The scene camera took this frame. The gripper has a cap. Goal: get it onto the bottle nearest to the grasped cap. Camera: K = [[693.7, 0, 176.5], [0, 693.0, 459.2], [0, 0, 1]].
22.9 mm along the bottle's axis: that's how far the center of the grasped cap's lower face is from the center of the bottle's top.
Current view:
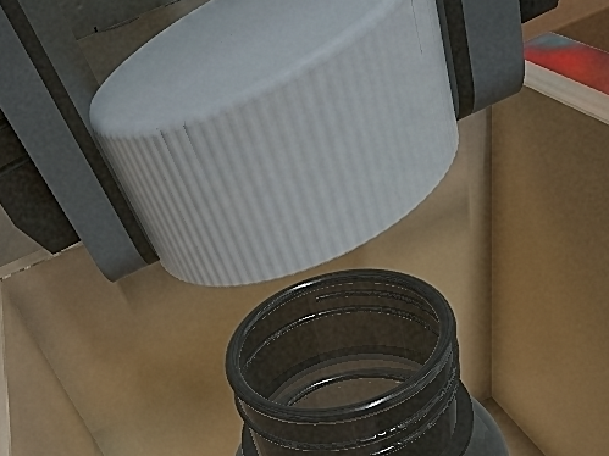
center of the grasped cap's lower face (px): (295, 188)
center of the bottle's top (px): (333, 334)
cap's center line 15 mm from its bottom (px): (251, 62)
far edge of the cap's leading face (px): (284, 129)
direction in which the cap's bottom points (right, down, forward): [0.42, 0.64, 0.64]
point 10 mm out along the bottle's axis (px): (321, 275)
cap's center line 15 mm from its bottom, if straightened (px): (267, 57)
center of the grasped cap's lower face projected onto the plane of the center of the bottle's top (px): (327, 337)
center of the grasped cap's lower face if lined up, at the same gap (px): (302, 185)

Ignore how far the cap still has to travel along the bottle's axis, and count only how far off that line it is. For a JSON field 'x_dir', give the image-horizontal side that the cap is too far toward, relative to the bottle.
left

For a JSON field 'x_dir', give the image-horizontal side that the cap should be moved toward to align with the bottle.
right

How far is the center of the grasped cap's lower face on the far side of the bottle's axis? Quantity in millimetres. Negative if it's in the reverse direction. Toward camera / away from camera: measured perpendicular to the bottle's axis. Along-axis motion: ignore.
0

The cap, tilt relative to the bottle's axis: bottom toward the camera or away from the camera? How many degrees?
toward, 1 deg

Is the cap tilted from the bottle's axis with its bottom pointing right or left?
right
